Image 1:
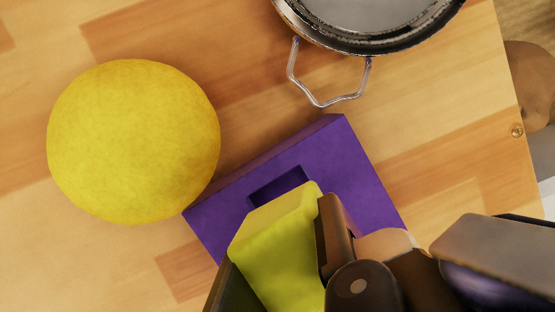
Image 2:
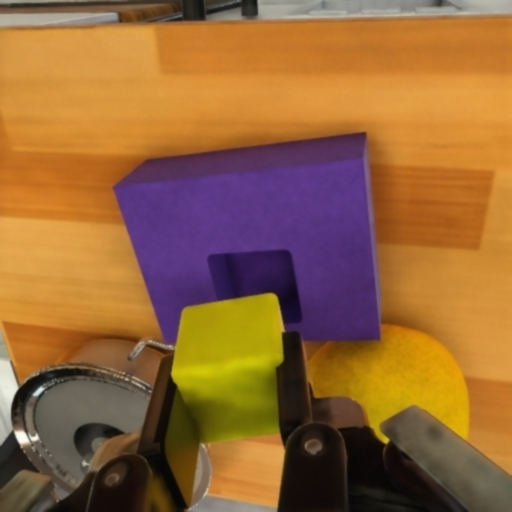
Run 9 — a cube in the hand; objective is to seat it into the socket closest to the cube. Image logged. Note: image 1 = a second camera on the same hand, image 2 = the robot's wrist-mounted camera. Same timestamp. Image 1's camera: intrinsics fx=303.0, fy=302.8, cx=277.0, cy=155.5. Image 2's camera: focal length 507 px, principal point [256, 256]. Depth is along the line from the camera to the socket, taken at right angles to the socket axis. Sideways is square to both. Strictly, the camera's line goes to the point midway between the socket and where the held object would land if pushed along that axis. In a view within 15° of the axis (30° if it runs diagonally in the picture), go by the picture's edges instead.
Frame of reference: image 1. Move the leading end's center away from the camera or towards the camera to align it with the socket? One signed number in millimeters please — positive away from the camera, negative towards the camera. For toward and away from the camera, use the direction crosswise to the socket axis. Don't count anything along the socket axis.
0.5
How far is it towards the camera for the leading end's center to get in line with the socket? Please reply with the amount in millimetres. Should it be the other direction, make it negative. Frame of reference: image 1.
-0.5
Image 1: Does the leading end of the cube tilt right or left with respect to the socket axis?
Right
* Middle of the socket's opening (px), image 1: [289, 208]
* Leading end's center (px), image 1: [298, 228]
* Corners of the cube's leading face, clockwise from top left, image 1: [246, 213], [313, 177], [352, 244], [284, 275]
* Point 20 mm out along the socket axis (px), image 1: [297, 224]
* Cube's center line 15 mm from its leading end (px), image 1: [296, 248]
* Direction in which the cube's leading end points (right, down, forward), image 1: [0.12, -0.19, 0.97]
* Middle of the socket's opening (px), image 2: [255, 289]
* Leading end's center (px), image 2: [238, 333]
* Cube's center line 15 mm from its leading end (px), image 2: [237, 367]
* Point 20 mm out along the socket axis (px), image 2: [241, 322]
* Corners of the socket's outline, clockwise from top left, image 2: [205, 254], [290, 248], [303, 323], [224, 325]
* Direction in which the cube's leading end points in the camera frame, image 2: [-0.02, -0.52, 0.85]
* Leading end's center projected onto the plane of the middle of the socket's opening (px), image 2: [255, 290]
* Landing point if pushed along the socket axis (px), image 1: [289, 207]
